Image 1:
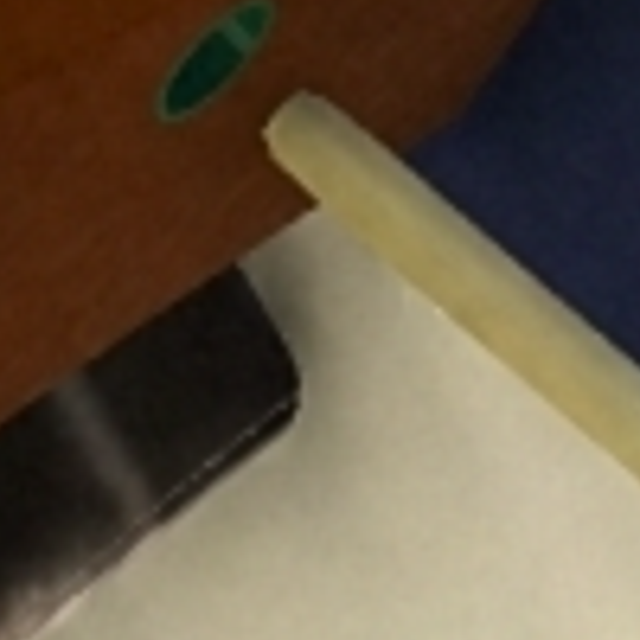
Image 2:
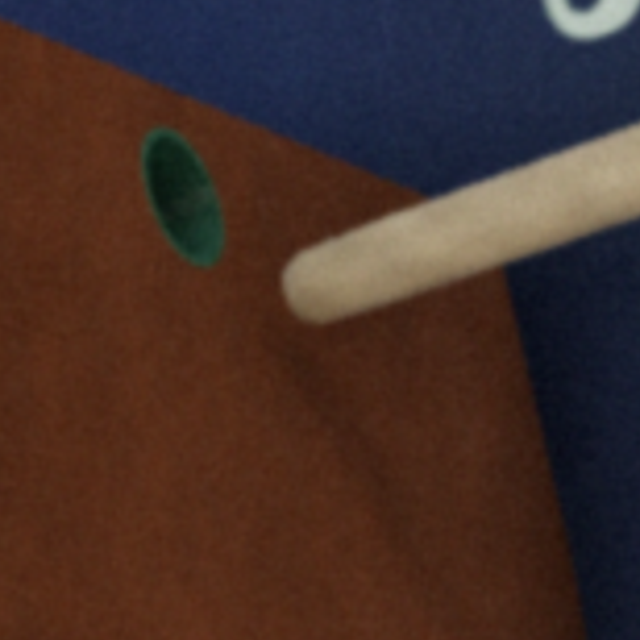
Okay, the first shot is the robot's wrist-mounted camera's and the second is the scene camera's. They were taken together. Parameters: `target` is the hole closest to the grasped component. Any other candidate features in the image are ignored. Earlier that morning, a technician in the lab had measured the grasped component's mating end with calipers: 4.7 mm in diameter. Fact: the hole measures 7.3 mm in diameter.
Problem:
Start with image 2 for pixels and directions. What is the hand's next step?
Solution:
Tilt the grasped component's tail end 4° closer to the camera, pivoting on its leading end. Shift the grasped component 7.5 mm up in the image and 4.5 mm closer to the camera. Then push it straight in.
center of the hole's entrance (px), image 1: [215, 59]
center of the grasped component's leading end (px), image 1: [283, 114]
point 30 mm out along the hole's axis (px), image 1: [621, 454]
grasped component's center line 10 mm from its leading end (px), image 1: [412, 229]
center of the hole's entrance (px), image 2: [183, 197]
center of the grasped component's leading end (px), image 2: [295, 293]
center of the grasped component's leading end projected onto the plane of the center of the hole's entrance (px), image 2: [263, 306]
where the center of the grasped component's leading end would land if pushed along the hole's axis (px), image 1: [257, 87]
